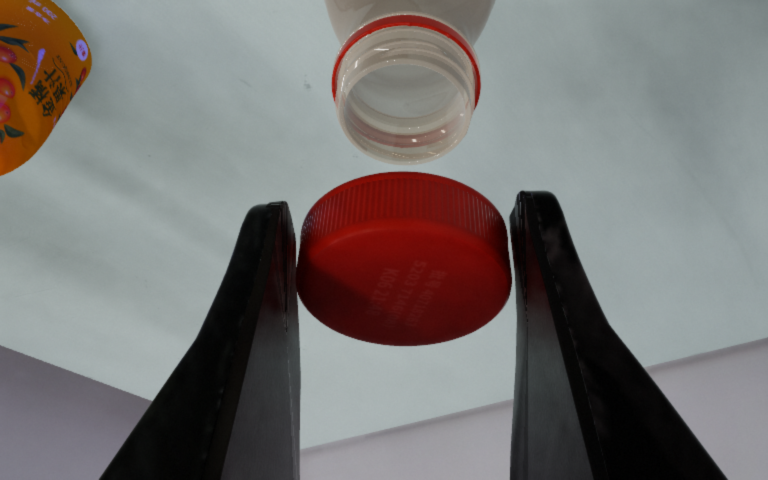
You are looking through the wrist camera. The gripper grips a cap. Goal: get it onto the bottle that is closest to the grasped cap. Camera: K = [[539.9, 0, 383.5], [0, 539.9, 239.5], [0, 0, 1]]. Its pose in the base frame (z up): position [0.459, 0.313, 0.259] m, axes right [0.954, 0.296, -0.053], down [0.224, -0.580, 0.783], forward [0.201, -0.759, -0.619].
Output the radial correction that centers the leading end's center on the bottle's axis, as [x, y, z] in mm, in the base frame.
[0.8, -5.9, 0.0]
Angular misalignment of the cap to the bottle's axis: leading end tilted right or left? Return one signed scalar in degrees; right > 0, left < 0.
-1
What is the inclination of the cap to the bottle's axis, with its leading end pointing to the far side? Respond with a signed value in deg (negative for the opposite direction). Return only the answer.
+1
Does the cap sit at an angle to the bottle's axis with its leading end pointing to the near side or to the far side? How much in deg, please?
1° to the far side
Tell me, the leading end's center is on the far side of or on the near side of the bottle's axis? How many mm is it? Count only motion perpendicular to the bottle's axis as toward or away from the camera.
6 mm to the near side
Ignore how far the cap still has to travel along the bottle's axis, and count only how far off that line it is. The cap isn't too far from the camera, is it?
No, it isn't.
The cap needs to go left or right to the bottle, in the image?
Left
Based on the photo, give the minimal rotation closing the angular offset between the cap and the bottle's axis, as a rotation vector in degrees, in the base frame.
[1, -1, 0]
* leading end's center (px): (403, 245)
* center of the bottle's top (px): (404, 117)
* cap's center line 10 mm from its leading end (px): (402, 288)
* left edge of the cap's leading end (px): (301, 243)
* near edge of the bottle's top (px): (406, 58)
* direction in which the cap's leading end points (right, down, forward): [0.03, -0.77, 0.64]
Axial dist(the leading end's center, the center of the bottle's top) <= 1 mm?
no
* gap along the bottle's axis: 46 mm
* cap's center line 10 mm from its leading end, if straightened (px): (401, 288)
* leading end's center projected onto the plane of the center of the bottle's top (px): (409, 99)
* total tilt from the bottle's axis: 2°
